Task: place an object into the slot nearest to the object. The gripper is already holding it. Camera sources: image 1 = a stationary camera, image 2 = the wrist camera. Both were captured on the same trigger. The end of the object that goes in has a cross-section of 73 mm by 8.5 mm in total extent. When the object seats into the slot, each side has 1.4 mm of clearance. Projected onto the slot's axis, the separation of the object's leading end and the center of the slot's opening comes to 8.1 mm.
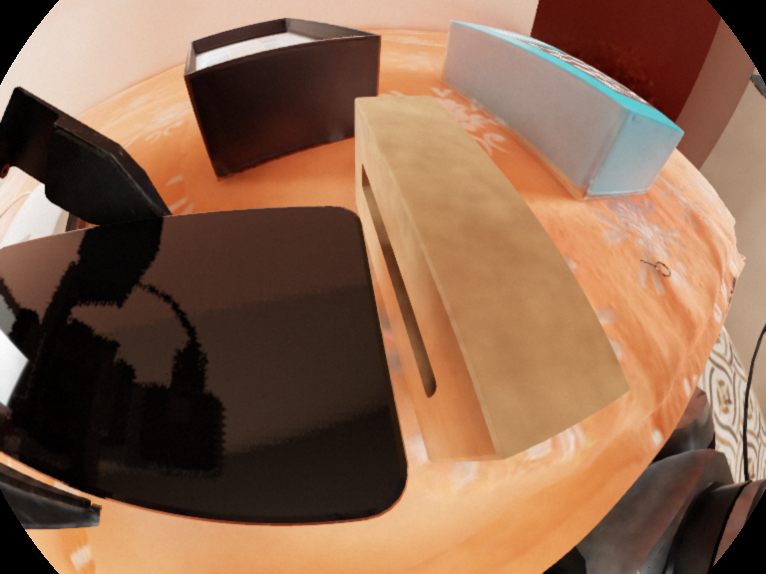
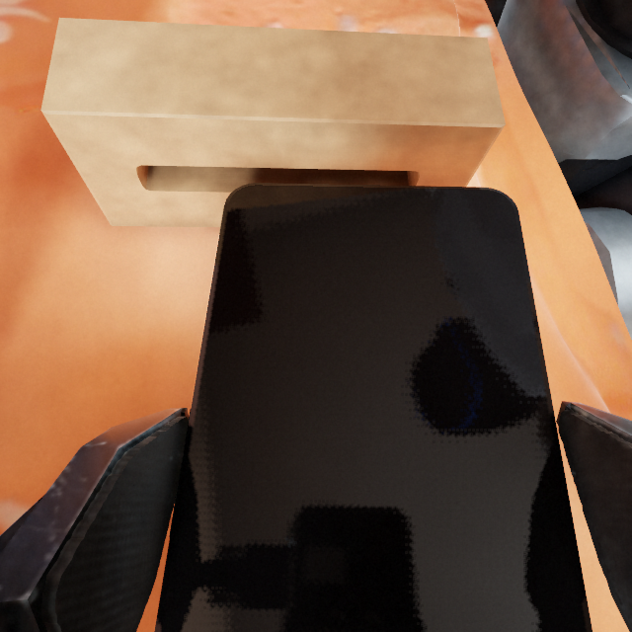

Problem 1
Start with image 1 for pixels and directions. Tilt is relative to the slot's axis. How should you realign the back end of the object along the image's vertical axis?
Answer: Tilt it down

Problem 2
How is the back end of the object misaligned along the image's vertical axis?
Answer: Tilted up

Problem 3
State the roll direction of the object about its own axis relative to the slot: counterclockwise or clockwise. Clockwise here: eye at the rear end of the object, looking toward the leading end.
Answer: Counterclockwise

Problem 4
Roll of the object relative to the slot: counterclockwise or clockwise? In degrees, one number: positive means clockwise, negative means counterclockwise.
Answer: -6.1

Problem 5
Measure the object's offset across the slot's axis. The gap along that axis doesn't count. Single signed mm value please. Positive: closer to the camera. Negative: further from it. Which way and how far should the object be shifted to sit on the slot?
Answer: -18

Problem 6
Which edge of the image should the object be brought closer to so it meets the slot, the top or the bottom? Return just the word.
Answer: top

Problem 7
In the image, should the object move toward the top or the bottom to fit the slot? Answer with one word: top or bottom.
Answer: top

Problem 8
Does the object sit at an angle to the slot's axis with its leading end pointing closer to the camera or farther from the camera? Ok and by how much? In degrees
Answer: 2.1° farther

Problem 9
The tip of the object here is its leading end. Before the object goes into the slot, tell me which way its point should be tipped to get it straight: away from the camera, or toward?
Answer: Toward

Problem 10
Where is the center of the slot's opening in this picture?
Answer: (388, 256)

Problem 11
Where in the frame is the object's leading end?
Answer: (379, 323)

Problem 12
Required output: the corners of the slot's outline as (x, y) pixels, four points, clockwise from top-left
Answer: (361, 160), (438, 389), (427, 400), (361, 186)

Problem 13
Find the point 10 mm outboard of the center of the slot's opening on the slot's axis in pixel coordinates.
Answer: (351, 262)

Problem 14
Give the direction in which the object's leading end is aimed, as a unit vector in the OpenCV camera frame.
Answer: [0.98, -0.04, 0.20]

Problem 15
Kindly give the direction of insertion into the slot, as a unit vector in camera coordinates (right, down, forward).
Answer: [0.97, -0.17, 0.17]

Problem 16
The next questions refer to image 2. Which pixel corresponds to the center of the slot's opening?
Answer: (281, 181)

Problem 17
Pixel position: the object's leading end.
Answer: (368, 192)

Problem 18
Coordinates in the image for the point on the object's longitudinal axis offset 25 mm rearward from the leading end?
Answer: (368, 276)

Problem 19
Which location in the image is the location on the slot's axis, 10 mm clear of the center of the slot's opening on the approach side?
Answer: (281, 212)

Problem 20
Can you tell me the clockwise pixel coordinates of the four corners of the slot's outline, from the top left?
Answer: (133, 165), (422, 171), (411, 195), (144, 190)

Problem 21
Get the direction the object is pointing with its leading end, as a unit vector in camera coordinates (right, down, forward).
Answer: [0.05, -0.90, 0.44]

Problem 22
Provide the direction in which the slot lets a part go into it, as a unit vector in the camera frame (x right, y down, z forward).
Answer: [-0.04, -0.94, 0.34]

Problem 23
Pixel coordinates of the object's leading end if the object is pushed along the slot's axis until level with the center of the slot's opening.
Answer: (366, 166)

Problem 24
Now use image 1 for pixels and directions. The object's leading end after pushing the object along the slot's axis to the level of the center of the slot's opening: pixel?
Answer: (417, 316)

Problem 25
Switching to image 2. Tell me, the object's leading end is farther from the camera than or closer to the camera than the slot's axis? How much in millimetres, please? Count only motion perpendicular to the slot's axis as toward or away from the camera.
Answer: 4 mm closer

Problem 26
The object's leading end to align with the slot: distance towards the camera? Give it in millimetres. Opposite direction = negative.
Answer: -4

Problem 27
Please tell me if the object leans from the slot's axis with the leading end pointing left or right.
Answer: Right

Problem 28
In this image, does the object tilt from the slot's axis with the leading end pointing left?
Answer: No
